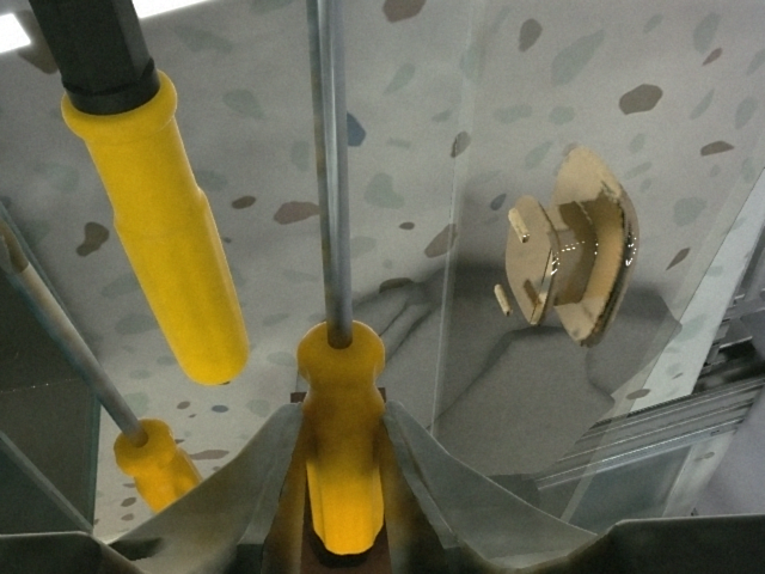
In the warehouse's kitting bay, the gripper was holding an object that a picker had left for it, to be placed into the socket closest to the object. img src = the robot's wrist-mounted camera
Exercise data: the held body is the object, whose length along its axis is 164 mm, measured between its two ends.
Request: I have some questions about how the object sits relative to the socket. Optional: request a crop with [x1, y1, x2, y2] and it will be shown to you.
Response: [210, 324, 460, 574]
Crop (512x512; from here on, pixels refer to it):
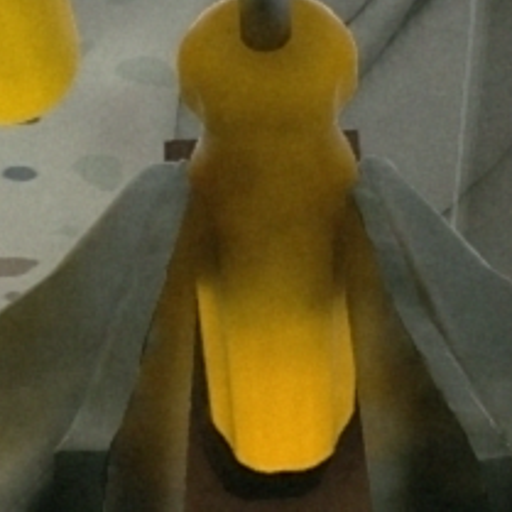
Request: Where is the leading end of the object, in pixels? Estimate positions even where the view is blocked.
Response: (283,413)
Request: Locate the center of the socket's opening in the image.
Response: (270,428)
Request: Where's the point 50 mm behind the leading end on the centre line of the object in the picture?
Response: (271,158)
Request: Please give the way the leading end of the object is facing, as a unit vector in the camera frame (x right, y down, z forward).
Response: [-0.01, 0.77, 0.64]
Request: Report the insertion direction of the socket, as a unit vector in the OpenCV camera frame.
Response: [-0.02, 0.66, 0.75]
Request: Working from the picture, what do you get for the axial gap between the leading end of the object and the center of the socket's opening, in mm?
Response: 4 mm
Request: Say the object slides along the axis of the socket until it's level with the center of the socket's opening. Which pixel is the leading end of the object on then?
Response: (284,425)
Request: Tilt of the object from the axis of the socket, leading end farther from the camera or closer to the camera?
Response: Closer
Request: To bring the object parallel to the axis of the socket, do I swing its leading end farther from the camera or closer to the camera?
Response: Farther
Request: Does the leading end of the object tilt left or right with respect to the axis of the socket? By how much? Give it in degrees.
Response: Left, 1°
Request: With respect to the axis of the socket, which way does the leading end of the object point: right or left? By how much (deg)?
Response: Left, 1°
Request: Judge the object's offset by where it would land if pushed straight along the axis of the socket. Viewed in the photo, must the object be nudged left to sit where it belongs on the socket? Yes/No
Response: Yes
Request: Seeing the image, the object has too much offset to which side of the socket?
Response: The right
